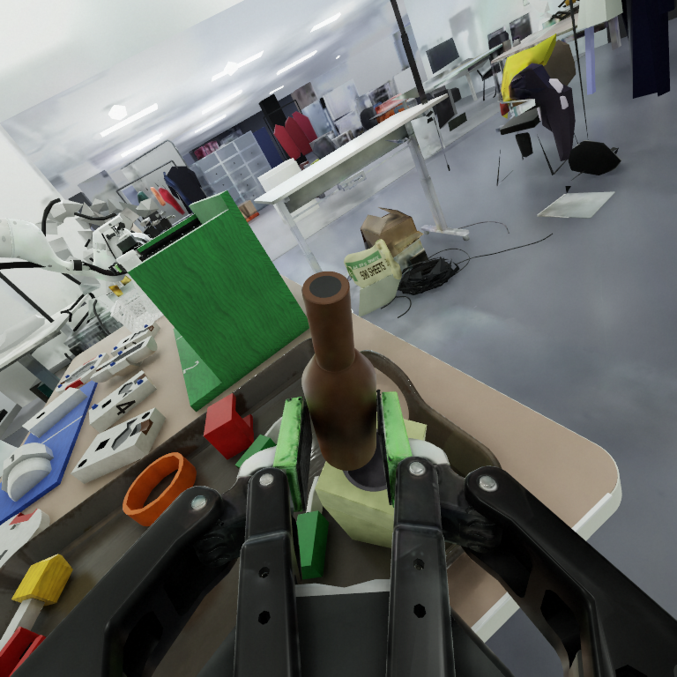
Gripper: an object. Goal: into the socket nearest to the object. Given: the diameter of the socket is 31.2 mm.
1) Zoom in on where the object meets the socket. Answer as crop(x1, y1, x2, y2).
crop(170, 280, 430, 540)
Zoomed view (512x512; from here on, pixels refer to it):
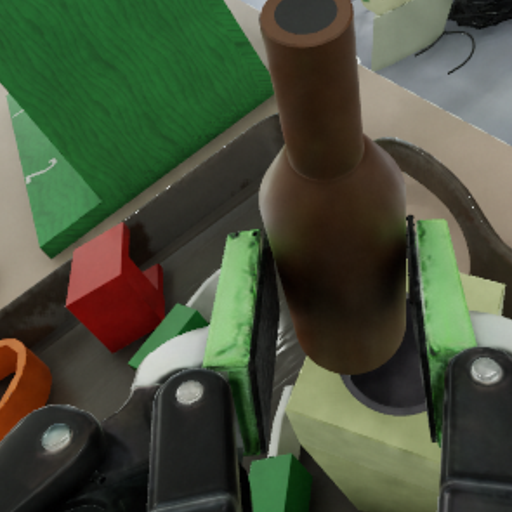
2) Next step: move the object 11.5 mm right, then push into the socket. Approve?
Not yet. Swing the object's rear end 3° farther from the camera, pivoting on its leading end. Then make that move, and guide it straight in.
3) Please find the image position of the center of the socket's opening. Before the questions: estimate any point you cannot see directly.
(399, 350)
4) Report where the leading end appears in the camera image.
(350, 319)
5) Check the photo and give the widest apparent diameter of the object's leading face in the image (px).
111 px
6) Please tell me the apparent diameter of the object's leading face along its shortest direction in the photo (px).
105 px
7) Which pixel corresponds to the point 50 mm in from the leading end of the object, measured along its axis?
(335, 214)
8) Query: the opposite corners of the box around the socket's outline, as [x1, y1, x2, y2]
[343, 298, 456, 407]
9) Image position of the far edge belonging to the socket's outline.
(390, 299)
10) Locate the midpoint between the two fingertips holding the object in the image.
(341, 263)
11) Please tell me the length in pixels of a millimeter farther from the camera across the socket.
3.5
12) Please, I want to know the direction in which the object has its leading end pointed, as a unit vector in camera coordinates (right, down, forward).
[0.08, 0.64, 0.77]
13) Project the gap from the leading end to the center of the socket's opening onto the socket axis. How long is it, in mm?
23.5 mm
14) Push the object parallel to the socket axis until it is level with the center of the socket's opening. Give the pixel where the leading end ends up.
(358, 358)
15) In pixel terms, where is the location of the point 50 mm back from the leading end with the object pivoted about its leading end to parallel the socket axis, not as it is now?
(326, 206)
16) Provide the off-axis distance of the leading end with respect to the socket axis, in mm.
11.5 mm
